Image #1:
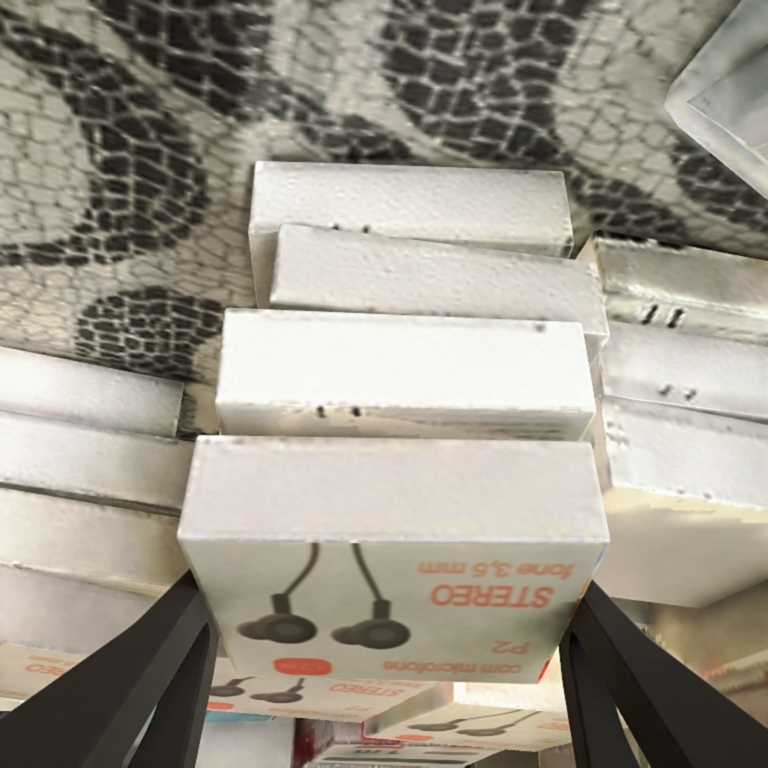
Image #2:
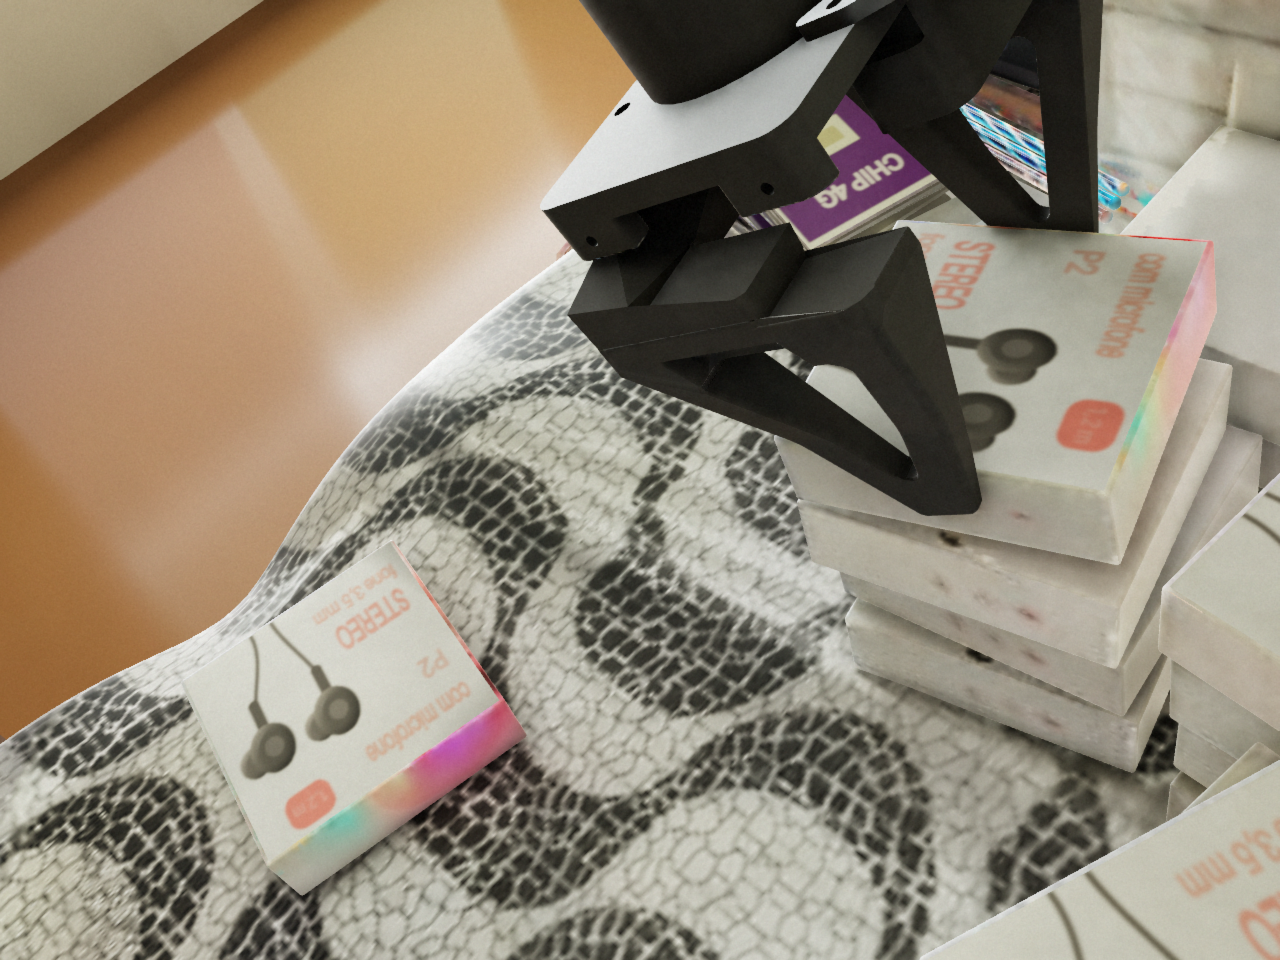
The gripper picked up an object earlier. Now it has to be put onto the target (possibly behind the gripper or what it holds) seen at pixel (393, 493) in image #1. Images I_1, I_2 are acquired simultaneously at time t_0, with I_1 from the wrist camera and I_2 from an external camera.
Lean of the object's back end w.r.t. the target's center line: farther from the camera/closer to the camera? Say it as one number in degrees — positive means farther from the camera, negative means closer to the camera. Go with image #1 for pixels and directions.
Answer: -6
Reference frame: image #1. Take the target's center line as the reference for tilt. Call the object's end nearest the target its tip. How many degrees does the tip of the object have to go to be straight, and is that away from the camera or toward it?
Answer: 6°, toward the camera
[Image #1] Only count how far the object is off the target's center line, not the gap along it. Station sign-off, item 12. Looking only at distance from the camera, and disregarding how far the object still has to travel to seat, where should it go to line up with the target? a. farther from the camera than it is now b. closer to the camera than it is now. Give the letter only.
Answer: a
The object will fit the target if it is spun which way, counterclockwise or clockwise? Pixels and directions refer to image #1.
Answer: clockwise
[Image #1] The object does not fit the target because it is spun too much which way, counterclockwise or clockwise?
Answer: counterclockwise
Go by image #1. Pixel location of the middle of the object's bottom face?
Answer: (390, 528)
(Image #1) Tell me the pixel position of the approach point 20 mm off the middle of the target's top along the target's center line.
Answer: (393, 577)
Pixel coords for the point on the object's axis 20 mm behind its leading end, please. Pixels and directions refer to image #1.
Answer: (388, 614)
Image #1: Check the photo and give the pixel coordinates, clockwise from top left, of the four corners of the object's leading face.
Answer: (194, 429), (591, 438), (532, 600), (246, 593)
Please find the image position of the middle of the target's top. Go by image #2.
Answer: (1012, 433)
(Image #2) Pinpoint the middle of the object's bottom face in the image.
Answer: (1005, 408)
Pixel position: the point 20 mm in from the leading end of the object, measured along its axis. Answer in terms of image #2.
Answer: (991, 346)
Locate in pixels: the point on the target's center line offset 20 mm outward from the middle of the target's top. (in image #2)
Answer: (1008, 374)
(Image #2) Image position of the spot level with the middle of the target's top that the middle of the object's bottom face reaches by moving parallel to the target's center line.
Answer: (1006, 434)
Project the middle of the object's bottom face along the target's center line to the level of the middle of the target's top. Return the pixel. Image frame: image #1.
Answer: (390, 491)
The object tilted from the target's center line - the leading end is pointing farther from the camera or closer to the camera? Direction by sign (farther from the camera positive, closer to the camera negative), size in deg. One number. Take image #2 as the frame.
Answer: -1
